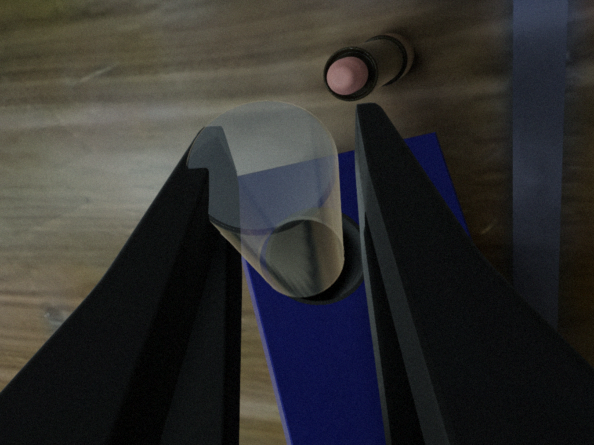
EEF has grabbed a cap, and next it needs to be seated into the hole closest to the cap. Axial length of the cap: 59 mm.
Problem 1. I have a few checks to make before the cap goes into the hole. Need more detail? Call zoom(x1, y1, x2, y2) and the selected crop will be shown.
zoom(130, 20, 480, 370)
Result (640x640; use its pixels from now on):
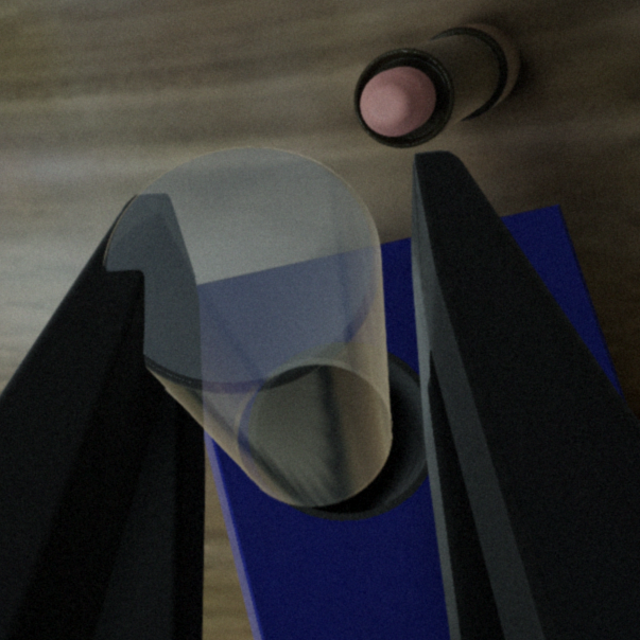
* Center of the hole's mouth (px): (344, 430)
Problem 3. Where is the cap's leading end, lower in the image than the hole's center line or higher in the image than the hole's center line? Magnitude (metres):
Lower, 0.0021 m
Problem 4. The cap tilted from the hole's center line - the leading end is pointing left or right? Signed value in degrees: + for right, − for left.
10.4
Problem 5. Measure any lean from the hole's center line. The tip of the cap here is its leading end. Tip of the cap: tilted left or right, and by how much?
Right by 10.4°
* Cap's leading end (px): (314, 434)
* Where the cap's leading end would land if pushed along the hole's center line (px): (307, 443)
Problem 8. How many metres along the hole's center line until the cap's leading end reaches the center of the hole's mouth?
Hard to tell from nearly end-on: probably 0.0000 to 0.0140 m. A look from the side would settle it.
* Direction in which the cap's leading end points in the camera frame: [0.09, 0.27, 0.96]
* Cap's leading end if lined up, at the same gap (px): (354, 419)
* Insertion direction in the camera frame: [-0.10, 0.22, 0.97]
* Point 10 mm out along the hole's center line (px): (355, 418)
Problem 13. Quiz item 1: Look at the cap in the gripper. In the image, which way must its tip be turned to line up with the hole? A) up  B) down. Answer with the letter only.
A
